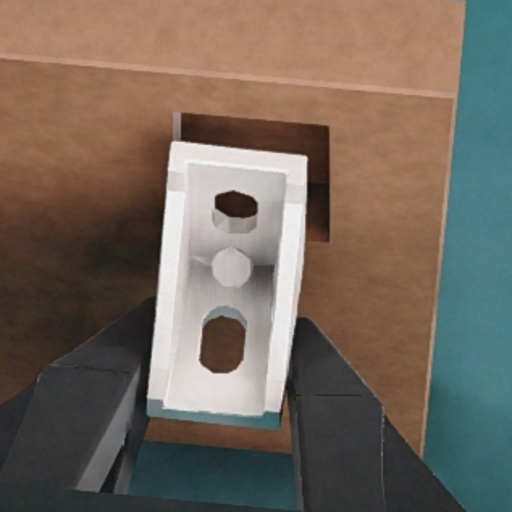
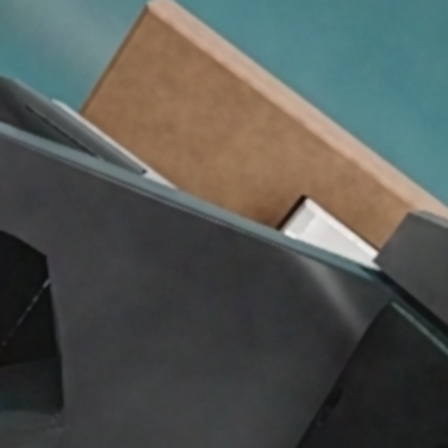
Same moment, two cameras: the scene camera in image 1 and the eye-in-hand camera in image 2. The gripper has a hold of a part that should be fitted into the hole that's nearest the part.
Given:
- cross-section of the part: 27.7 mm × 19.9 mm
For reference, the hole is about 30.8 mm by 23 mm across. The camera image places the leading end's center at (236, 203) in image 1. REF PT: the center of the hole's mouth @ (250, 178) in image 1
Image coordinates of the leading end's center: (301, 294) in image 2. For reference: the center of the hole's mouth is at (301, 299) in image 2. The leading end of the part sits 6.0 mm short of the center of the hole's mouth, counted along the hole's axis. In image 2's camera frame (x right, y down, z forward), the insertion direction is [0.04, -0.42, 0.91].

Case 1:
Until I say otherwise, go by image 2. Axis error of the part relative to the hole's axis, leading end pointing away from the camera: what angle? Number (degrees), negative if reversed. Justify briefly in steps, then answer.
If it were straight, the part would be seen about 20° from end-on
It's seen about 19° from end-on
Its tail end leans 20 - 19 = 1° nearer to the camera, so its leading end points further from the camera
So: 1
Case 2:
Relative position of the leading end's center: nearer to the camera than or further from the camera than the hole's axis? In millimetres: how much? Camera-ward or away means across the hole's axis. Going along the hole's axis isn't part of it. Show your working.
Image 2: leading end at (301, 294), hole at (301, 299)
Image 1: leading end at (236, 203), hole at (250, 178)
Let g be the gap along the axis, d the offset away from image 2's camera, and s the offset to the right in image 2
s ≈ -0.1 mm
In image 2 it looks -0.7 mm out along the axis: 0.35 g + 0.94 d = -0.7
In image 1 it looks 3.7 mm out along the axis: 0.84 g + 0.47 d - 0.26 s = 3.7
Solving: g = 6.1 mm, d = -3.0 mm
So: nearer, 3.0 mm
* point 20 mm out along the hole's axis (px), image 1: (235, 299)
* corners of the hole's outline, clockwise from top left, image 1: (168, 111), (334, 126), (329, 242), (173, 228)
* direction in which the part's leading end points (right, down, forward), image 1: [0.10, -0.83, 0.56]
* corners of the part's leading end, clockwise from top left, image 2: (304, 195), (398, 268), (298, 387), (206, 320)
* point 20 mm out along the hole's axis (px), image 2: (292, 342)
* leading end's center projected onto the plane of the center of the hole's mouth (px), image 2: (303, 283)
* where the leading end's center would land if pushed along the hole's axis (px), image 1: (241, 167)
